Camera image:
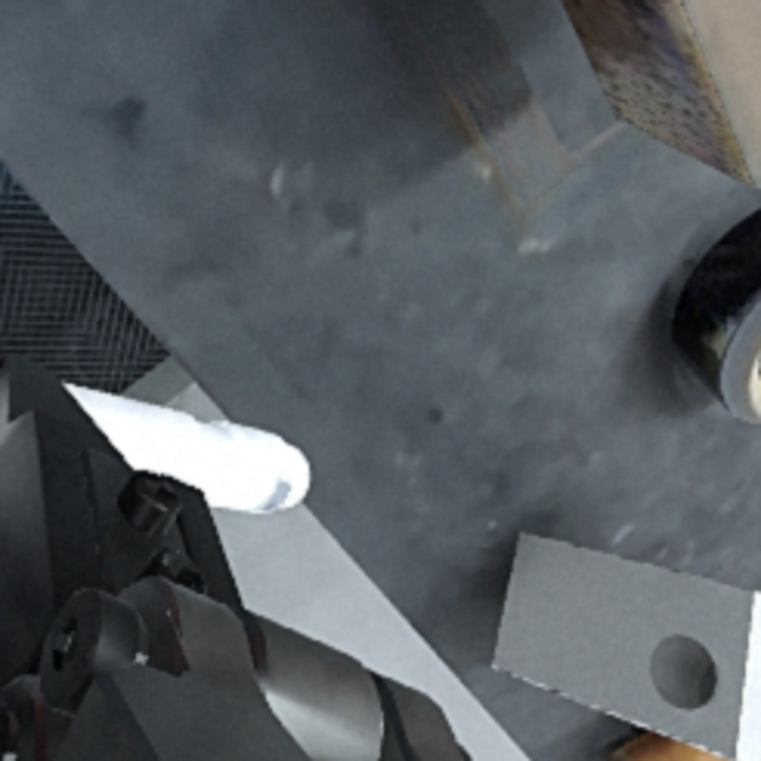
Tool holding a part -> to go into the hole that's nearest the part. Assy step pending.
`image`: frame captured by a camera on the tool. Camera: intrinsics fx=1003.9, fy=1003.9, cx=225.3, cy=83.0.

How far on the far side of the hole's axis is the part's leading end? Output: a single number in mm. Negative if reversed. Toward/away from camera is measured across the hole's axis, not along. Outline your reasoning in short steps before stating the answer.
Leading end at x=289, y=477, hole at x=682, y=671
Gap along the axis ≈ 129.9 mm
Pushed straight in, it lands at x=661, y=661
Its miss has a component of 23.7 px away from the camera
Scale that way ≈ 4.61 px/mm
Offset = 23.7 / 4.61 = 5.1 mm
So: 5.1
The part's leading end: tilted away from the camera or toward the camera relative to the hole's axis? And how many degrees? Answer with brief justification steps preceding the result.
Leading end at x=289, y=477
30 mm back along its center line: x=170, y=453
If it were straight, that would be at x=159, y=412
The difference has a component of 23.2 px toward the camera
At about 4.07 px/mm, that's 23.2 / 4.07 = 5.7 mm
Its tail end leans asin(5.7 / 30) = 11° that way, so its leading end points away from the camera
So: away, 11°
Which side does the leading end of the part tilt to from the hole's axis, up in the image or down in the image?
up
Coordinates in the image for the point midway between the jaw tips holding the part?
x=1, y=392
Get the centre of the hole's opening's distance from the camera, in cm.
28.3 cm
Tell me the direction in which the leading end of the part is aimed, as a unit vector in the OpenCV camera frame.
[0.62, 0.38, 0.68]
